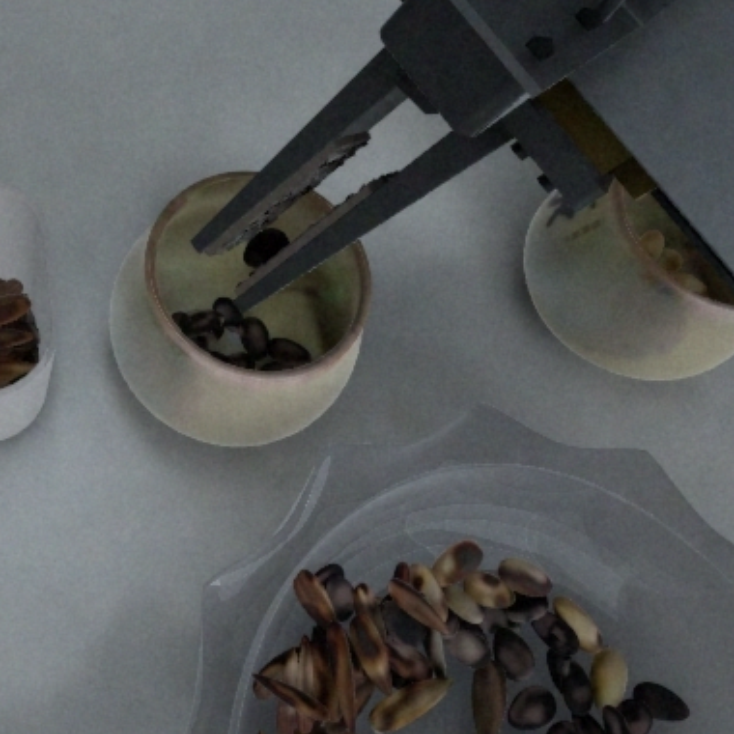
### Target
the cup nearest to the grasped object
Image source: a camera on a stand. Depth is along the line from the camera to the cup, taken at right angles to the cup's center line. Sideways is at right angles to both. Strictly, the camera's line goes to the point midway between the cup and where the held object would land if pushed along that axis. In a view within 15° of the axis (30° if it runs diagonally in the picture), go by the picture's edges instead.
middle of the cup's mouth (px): (260, 267)
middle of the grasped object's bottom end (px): (264, 250)
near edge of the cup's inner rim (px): (215, 357)
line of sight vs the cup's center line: 29°
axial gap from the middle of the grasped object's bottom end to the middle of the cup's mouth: 6 mm
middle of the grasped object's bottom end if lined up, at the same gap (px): (265, 258)
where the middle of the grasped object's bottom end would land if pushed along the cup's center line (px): (259, 260)

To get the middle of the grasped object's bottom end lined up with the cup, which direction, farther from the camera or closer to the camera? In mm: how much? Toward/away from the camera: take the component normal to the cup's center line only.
2 mm closer

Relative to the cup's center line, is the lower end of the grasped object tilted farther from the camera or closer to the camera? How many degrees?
5° farther

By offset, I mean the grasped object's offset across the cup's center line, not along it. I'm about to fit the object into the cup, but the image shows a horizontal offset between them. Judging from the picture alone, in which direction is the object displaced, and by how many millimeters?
Left, 1 mm.

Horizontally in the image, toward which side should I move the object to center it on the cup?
The right.
